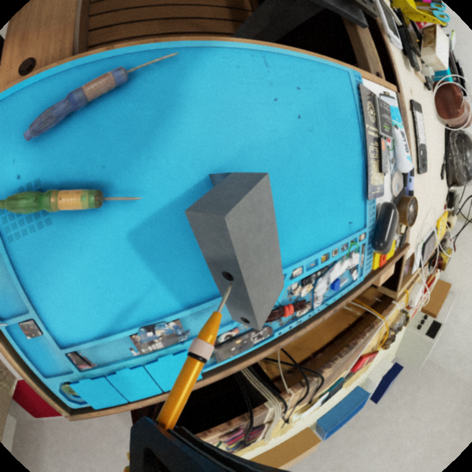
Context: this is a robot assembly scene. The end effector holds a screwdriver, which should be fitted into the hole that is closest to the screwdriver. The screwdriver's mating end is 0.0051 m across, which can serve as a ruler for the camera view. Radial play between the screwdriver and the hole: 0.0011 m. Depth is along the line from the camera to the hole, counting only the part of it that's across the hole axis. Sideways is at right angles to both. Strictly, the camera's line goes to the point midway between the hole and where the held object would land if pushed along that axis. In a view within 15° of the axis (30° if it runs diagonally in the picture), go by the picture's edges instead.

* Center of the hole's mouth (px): (227, 276)
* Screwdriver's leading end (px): (231, 282)
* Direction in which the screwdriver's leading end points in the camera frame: [0.36, -0.71, 0.61]
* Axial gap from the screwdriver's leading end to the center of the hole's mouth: 1.8 mm
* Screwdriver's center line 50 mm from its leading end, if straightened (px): (172, 362)
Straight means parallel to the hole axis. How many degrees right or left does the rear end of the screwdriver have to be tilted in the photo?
10° left.
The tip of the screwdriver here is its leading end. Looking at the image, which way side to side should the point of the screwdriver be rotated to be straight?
Right
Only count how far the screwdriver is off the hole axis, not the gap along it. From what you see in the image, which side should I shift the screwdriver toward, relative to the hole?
The left
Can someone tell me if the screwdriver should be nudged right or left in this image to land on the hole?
It should be nudged left.
